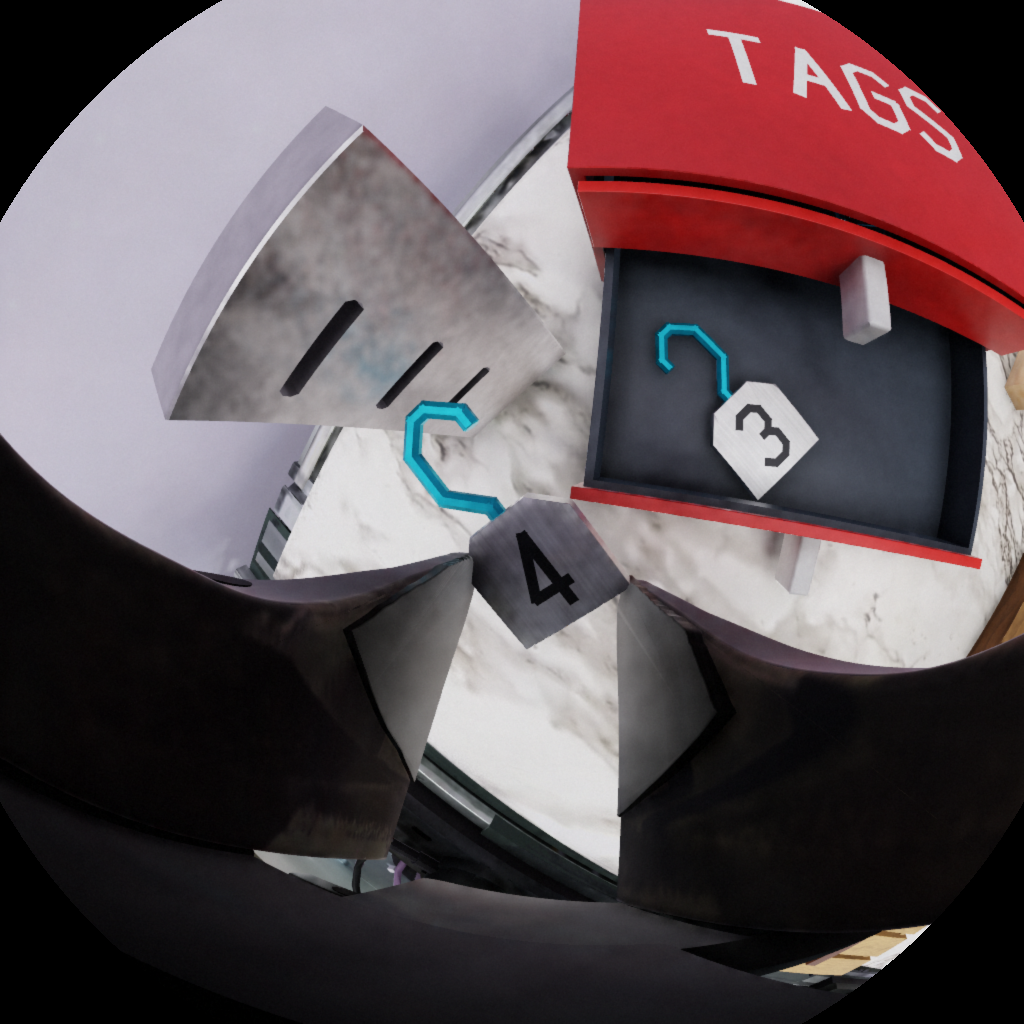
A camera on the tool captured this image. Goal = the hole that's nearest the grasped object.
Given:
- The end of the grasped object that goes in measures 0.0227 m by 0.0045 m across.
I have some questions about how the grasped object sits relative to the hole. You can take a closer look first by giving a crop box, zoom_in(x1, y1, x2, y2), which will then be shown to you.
zoom_in(330, 250, 800, 720)
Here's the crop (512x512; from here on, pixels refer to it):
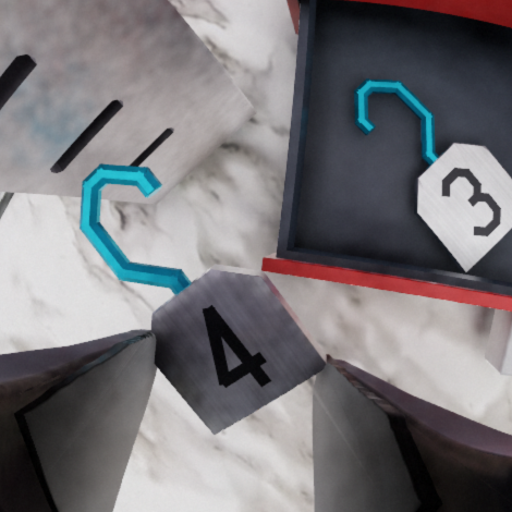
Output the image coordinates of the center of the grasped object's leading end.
(92, 172)
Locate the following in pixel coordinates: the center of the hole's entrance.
(86, 137)
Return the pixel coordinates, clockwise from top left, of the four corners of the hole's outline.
(115, 97), (126, 103), (60, 173), (47, 171)
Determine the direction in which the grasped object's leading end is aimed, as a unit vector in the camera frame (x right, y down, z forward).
[-0.62, -0.79, -0.05]
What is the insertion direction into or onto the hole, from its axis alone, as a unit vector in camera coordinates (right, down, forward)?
[-0.62, -0.78, 0.09]
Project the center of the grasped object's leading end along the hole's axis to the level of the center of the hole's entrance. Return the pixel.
(81, 158)
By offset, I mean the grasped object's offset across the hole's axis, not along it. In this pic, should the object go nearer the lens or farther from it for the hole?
Nearer
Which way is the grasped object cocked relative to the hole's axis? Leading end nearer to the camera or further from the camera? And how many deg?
Nearer, 8 degrees
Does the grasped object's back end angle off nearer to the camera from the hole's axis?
No
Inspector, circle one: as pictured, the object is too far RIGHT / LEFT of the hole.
Left
